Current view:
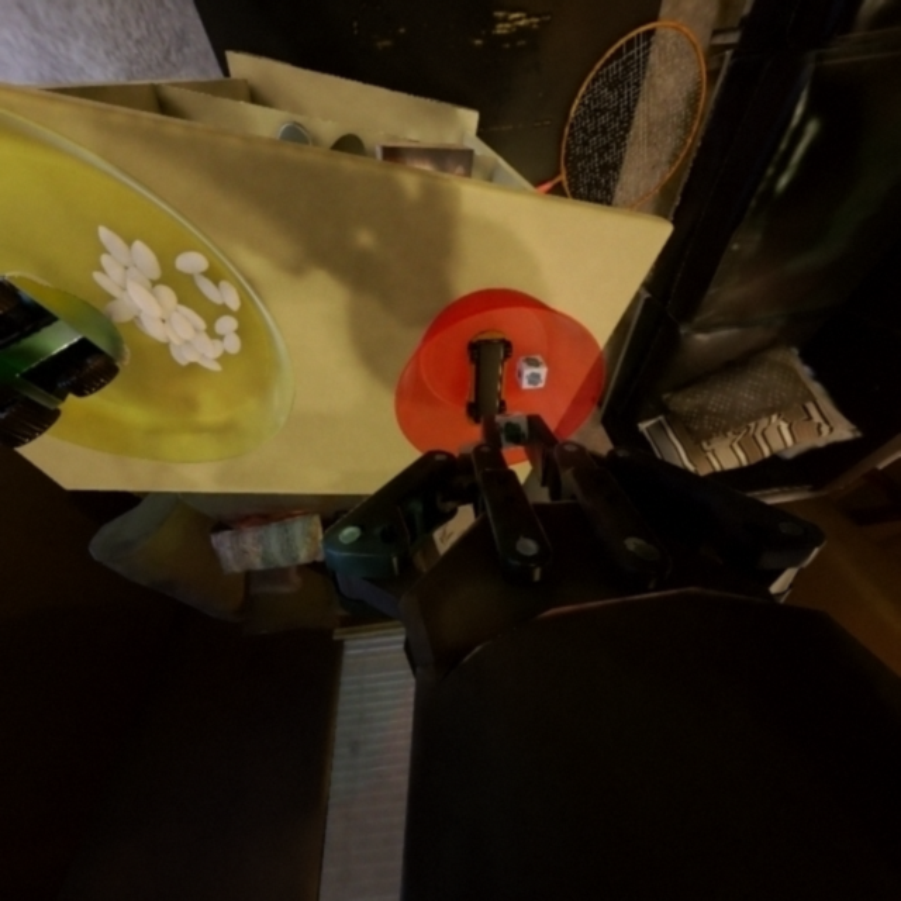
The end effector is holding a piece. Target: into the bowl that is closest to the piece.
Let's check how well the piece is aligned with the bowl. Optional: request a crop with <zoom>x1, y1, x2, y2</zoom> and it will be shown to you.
<zoom>280, 210, 650, 580</zoom>
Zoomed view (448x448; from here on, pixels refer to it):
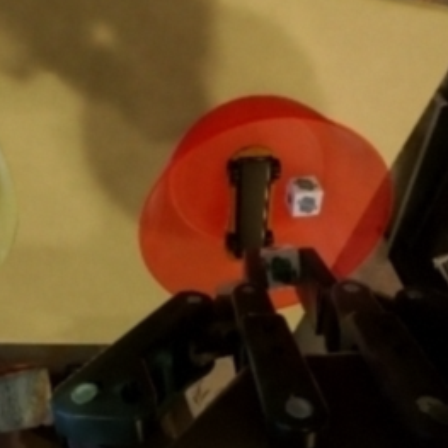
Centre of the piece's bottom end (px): x=273, y=263
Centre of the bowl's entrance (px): x=264, y=238
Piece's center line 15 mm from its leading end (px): x=280, y=269
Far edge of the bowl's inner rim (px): x=285, y=306
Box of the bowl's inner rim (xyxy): [142, 118, 389, 311]
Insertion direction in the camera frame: [-0.10, -0.76, 0.64]
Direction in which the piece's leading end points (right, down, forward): [-0.01, -0.23, 0.97]
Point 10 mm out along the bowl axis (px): x=269, y=252
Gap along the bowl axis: 17 mm
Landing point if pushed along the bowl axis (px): x=266, y=238
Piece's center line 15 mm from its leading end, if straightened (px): x=281, y=288
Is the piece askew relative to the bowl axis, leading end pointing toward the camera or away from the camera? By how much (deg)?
Away, 36°
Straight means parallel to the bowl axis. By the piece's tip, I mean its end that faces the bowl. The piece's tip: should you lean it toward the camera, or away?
toward
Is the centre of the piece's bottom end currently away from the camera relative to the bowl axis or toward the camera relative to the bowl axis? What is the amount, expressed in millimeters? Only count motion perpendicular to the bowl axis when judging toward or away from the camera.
0 mm
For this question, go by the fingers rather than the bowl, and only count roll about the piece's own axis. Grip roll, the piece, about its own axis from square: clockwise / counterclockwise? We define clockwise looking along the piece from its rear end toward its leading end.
Counterclockwise
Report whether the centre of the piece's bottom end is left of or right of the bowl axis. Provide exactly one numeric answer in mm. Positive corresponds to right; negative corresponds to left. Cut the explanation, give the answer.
1
